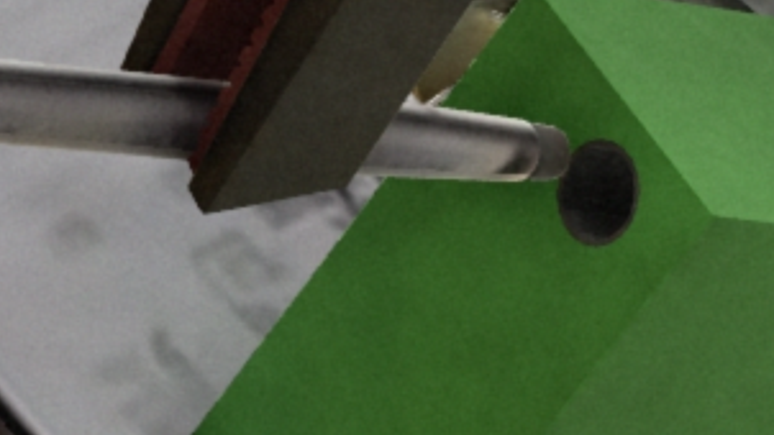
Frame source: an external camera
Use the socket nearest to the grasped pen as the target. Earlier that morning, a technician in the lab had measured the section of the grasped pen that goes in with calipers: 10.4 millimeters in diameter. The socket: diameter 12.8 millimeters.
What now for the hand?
Move the grasped pen 5 mm toward the bottom of the picture and 2 mm to the near side. Then slide it straight in.

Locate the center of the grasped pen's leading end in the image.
x=553, y=153

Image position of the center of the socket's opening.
x=598, y=192

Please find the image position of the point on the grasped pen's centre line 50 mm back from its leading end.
x=301, y=129

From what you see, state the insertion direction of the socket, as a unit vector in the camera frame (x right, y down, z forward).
[0.64, 0.05, 0.76]

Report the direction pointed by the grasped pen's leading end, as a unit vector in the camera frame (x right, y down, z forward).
[0.65, 0.03, 0.76]

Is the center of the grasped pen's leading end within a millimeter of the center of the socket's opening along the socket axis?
No

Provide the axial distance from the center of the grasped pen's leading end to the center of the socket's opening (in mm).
8 mm

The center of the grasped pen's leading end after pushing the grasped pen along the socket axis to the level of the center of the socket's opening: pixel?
x=590, y=158

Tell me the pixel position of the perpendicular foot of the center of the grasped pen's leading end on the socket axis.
x=560, y=188
